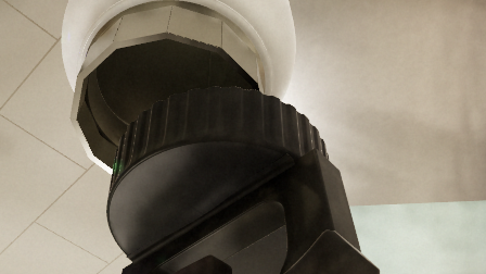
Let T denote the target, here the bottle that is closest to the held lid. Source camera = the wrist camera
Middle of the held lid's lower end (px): (222, 172)
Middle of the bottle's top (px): (169, 122)
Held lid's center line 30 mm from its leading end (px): (222, 246)
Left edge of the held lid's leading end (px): (114, 164)
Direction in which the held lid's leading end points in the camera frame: [-0.01, -0.65, 0.76]
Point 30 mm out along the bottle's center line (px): (158, 185)
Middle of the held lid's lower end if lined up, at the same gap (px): (166, 135)
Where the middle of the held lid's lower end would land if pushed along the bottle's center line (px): (222, 158)
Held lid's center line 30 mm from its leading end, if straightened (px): (221, 241)
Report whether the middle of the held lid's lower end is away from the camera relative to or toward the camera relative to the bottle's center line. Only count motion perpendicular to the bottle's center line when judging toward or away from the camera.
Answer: Away
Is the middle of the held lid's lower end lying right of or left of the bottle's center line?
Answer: Right
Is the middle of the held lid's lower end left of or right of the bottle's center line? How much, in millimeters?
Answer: Right, 19 mm
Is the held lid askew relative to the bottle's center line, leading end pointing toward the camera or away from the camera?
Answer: Toward
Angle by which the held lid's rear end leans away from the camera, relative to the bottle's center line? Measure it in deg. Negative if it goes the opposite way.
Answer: 4
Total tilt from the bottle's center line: 4°
